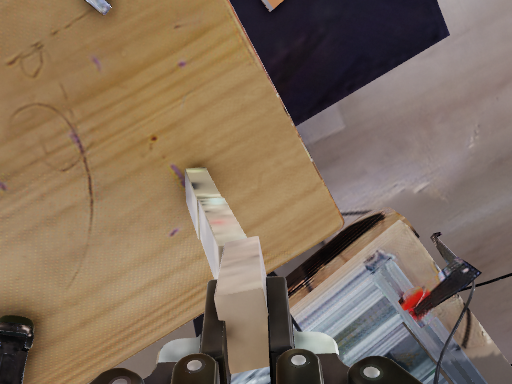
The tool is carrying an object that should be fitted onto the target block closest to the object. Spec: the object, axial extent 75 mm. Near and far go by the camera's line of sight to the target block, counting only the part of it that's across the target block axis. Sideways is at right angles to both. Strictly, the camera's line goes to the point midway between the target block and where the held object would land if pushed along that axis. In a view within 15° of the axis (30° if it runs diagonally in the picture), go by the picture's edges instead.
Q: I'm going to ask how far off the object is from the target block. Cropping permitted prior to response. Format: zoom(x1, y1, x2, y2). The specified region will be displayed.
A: zoom(130, 124, 390, 384)
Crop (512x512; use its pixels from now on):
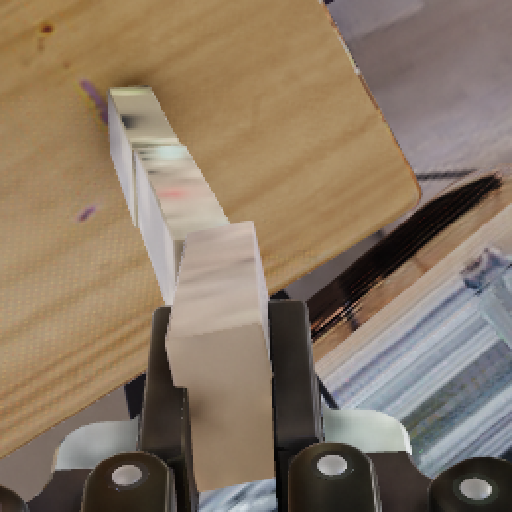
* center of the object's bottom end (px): [230, 280]
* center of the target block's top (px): [207, 287]
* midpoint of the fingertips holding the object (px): [234, 350]
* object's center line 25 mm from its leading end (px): [230, 312]
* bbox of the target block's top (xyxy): [172, 233, 240, 340]
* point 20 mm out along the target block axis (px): [223, 325]
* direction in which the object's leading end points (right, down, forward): [-0.02, -0.12, 0.99]
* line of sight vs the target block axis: 26 deg
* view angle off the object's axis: 14 deg
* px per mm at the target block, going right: 4.3
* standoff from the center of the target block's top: 10 mm
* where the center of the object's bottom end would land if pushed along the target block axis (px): [221, 262]
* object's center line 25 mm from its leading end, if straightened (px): [254, 331]
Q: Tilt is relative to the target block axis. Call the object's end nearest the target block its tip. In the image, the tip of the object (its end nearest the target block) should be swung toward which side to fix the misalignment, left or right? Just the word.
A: left
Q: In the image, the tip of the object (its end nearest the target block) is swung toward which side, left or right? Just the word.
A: right
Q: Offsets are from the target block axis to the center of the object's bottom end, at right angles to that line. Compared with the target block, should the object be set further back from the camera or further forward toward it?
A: Further back
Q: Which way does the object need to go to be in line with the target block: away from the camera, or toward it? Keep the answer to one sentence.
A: It needs to go away from the camera.
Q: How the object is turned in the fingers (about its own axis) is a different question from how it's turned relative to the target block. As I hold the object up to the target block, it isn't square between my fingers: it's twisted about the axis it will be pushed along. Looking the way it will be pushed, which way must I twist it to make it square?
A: Clockwise
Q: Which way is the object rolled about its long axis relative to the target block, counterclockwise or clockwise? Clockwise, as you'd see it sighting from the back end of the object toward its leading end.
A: counterclockwise
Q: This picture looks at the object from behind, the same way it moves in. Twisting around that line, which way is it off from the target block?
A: Counterclockwise.
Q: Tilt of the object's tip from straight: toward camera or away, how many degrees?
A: Away, 13°
